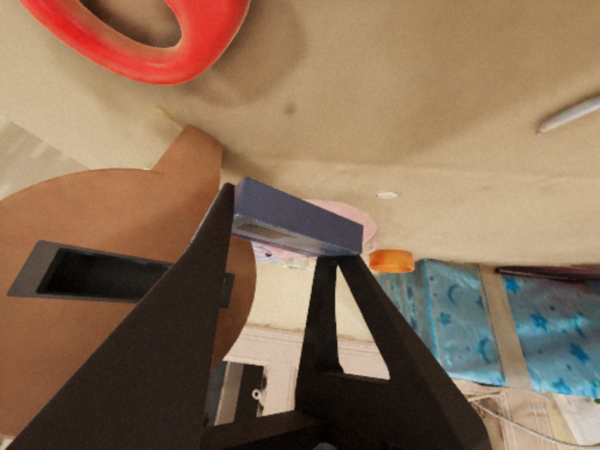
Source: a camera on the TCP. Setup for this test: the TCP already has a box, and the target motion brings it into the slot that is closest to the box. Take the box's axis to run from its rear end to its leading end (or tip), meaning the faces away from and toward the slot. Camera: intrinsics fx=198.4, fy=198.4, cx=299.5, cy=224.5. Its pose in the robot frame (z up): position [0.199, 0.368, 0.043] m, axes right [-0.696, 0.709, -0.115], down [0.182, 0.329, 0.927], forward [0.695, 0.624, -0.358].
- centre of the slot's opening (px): [154, 281]
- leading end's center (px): [269, 233]
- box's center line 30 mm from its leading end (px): [301, 221]
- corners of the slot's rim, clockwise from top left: [59, 247], [226, 274], [219, 305], [34, 293]
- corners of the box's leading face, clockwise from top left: [217, 203], [314, 234], [311, 257], [209, 230]
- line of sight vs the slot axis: 9°
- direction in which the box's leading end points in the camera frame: [-0.53, 0.18, 0.83]

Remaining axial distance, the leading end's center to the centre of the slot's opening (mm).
Can't tell exactly from nearly end-on: roughly 15 to 26 mm. A look from the side would settle it.
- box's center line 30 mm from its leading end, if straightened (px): [314, 221]
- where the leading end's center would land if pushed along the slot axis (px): [251, 237]

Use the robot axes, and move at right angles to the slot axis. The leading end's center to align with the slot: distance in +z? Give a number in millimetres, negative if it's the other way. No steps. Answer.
29.1

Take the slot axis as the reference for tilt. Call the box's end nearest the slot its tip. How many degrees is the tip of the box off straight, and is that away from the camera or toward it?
12°, away from the camera

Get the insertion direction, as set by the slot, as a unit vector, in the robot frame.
[1.00, 0.00, 0.00]

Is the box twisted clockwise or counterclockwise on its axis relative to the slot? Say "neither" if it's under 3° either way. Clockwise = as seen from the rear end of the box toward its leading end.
neither

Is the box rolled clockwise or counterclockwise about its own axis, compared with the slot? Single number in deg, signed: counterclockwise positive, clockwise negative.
-1

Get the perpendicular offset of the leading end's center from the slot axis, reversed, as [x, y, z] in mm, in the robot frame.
[0.0, -36.8, 29.1]

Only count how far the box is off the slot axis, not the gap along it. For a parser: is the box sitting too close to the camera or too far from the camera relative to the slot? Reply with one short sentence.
It is too far from the camera.

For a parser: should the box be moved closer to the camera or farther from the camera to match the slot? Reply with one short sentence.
It should be moved closer to the camera.
